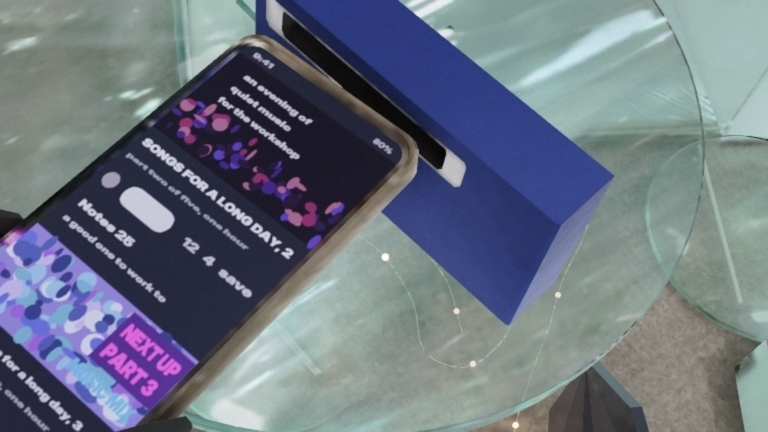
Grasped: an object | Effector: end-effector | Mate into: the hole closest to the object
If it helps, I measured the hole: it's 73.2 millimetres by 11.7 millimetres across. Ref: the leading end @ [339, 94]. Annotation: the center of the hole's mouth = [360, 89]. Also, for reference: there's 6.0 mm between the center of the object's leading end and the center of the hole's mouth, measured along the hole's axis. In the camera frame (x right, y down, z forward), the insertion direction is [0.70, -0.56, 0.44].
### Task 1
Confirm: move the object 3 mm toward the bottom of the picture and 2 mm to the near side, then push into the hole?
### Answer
Not yet. Tilt the object's tail end 6.4° toward the top of the picture, pivoting on its leading end. Turn it 2.5° clockwise, as seen from its tail end. Then make that move, and guide it straight in.
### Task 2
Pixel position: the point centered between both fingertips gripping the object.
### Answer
[96, 329]
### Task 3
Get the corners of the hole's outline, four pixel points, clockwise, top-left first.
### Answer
[282, 9], [447, 151], [440, 172], [281, 34]
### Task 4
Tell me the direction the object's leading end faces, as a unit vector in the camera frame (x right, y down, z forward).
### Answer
[0.64, -0.66, 0.40]
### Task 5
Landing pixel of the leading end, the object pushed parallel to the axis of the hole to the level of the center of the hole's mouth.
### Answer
[352, 84]
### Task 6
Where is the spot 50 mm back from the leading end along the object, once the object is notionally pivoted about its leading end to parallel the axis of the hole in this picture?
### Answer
[217, 180]
